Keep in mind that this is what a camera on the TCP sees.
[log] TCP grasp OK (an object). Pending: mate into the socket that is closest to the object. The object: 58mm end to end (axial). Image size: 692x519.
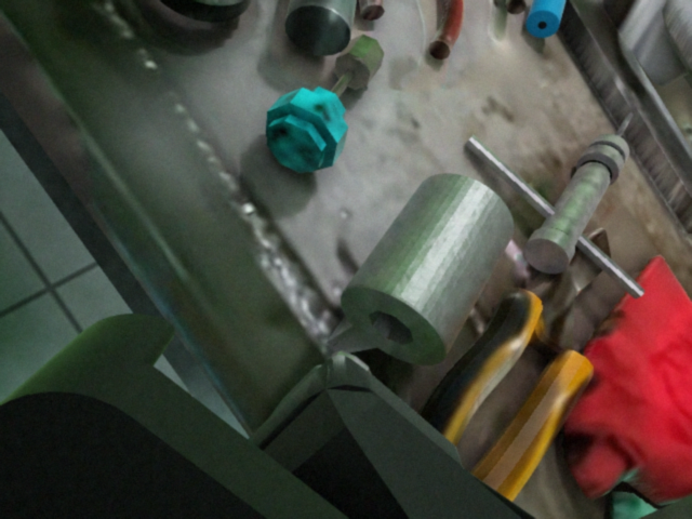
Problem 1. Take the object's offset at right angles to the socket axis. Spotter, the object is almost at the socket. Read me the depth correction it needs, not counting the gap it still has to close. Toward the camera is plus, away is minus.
-4.4 mm

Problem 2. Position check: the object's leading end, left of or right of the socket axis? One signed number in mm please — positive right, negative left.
-3.2

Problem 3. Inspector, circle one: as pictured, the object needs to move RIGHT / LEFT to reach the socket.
Right

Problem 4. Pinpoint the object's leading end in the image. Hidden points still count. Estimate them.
(353, 363)

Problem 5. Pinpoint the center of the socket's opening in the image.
(390, 328)

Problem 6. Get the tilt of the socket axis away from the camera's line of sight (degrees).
64 degrees

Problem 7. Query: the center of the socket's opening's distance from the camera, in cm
16.0 cm

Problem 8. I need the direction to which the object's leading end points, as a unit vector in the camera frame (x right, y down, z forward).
[0.52, -0.71, 0.47]

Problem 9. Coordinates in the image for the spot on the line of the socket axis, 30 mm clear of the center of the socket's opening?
(334, 415)

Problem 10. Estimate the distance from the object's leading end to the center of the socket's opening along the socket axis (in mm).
16.9 mm

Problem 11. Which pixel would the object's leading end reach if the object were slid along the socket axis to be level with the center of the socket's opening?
(385, 316)

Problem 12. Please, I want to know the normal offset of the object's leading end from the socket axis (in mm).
5.4 mm
